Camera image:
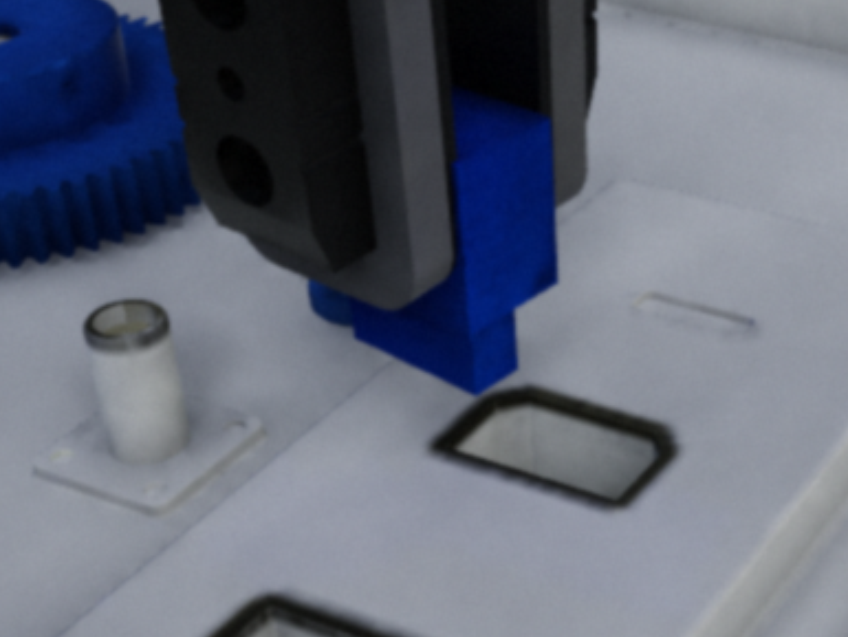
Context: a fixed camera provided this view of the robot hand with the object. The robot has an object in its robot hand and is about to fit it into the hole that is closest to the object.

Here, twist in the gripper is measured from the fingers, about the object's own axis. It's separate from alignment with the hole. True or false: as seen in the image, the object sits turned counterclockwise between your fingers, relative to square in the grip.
False

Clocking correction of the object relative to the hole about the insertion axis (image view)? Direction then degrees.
CCW 10.2 deg

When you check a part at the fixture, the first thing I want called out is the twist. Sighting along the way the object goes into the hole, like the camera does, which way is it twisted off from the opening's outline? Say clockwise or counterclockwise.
clockwise

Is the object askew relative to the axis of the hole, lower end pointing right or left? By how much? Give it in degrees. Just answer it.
left, 0.5°

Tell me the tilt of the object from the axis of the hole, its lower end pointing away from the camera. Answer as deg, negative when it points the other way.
-0.6
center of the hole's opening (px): (560, 441)
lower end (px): (442, 349)
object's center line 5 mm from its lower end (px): (438, 306)
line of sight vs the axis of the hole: 54.1°
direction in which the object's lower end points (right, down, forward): [-0.03, 0.85, 0.52]
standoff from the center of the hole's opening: 11.3 mm
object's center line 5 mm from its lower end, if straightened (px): (438, 306)
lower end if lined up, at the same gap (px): (554, 349)
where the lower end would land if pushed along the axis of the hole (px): (452, 442)
